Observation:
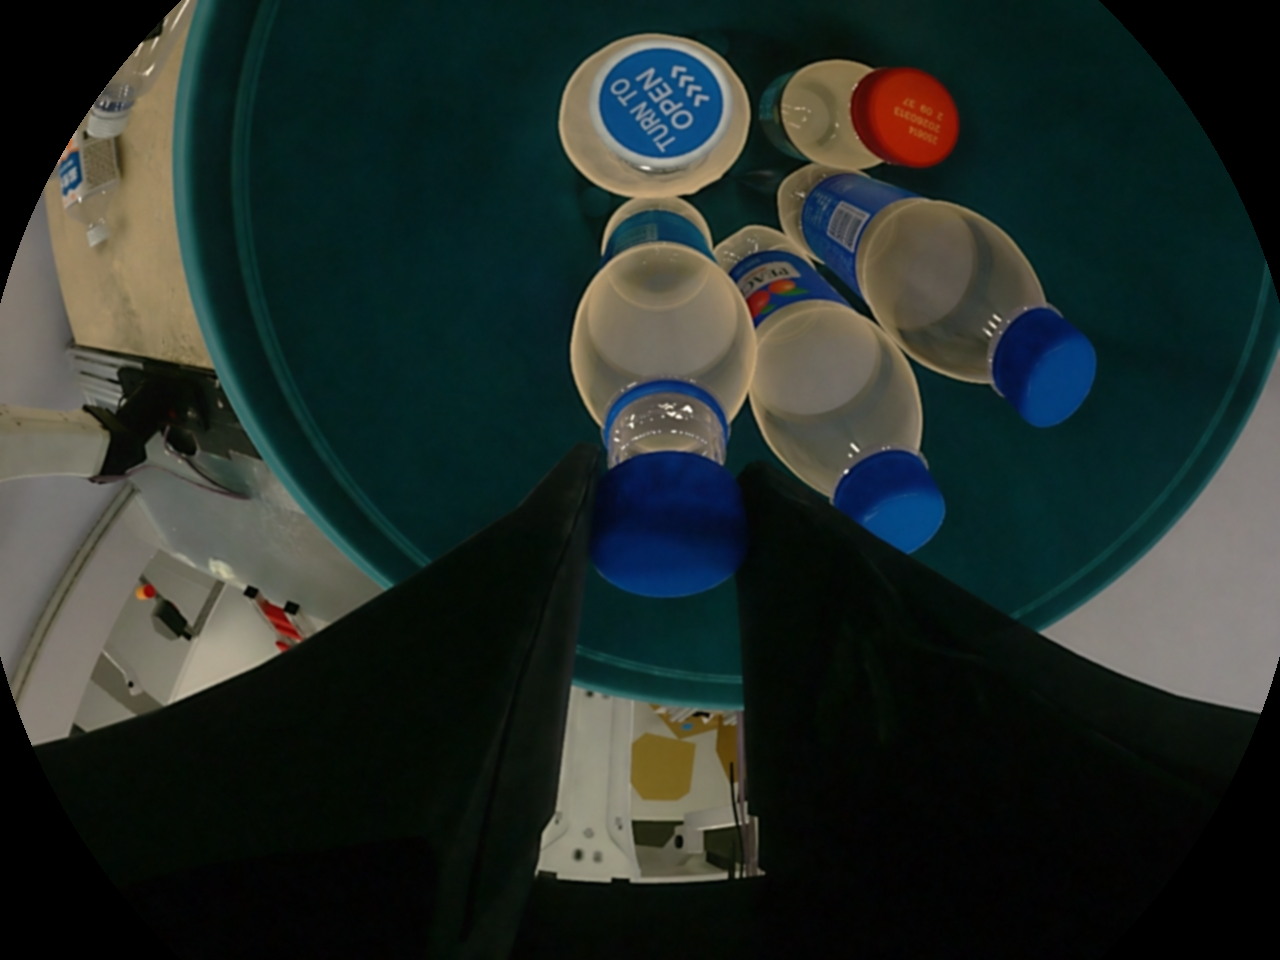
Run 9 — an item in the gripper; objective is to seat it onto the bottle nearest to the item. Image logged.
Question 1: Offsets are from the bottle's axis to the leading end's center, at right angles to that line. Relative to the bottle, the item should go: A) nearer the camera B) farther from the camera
B
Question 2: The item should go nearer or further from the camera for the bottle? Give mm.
Further, 2.1 mm.
